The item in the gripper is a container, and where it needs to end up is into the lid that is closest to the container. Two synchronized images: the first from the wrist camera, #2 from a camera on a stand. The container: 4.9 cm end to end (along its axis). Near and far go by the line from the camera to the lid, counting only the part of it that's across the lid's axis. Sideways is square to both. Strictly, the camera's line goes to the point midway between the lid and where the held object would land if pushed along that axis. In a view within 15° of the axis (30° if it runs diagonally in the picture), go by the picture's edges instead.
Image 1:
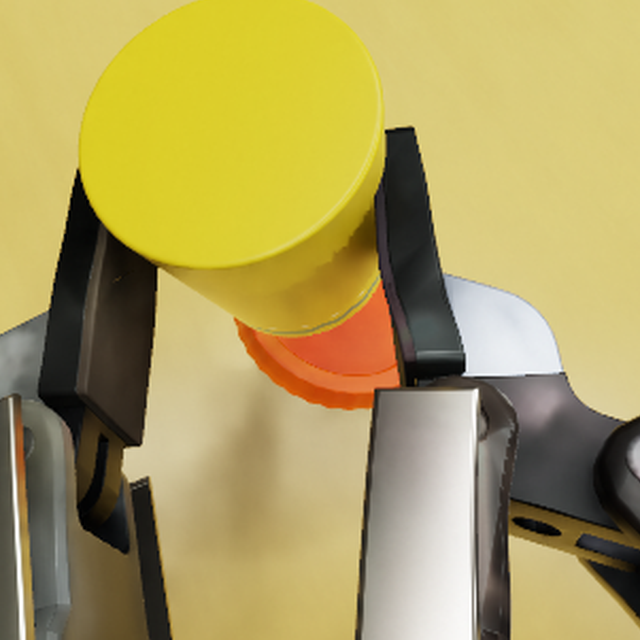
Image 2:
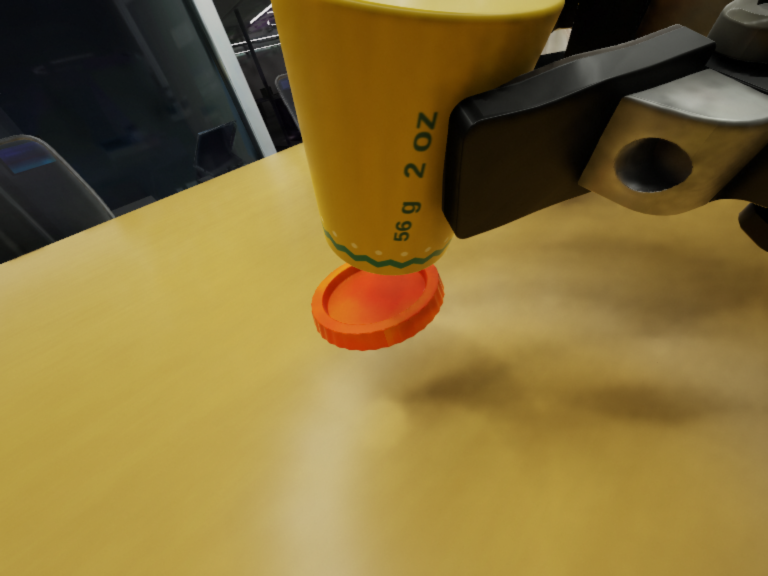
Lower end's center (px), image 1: [297, 248]

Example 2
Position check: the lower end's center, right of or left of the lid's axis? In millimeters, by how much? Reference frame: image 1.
12.6 mm left

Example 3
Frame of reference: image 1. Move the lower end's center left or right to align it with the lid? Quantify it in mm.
12.6 mm right
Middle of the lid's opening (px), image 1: [345, 293]
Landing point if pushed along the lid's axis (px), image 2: [407, 303]
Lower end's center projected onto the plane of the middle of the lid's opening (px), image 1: [274, 317]
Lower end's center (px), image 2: [387, 226]
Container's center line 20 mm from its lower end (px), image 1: [273, 205]
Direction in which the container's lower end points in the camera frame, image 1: [0.23, 0.39, 0.89]
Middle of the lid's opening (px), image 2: [373, 285]

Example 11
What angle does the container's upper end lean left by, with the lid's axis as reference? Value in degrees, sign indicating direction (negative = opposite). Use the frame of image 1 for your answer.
16

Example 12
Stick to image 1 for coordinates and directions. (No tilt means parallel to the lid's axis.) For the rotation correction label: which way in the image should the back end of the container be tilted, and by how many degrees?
Right, 16°

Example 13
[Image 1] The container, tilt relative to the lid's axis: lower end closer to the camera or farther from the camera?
Farther

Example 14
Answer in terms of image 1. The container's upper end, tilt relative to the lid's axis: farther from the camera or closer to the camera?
Closer
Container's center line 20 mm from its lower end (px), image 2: [395, 158]
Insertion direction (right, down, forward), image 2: [0.23, 0.77, 0.59]
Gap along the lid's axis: 28.1 mm

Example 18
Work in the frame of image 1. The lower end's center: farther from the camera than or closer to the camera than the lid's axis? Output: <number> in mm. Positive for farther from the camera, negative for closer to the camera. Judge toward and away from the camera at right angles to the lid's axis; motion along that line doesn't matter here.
-12.7

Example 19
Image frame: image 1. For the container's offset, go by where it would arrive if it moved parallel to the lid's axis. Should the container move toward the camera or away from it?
away
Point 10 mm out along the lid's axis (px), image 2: [366, 263]
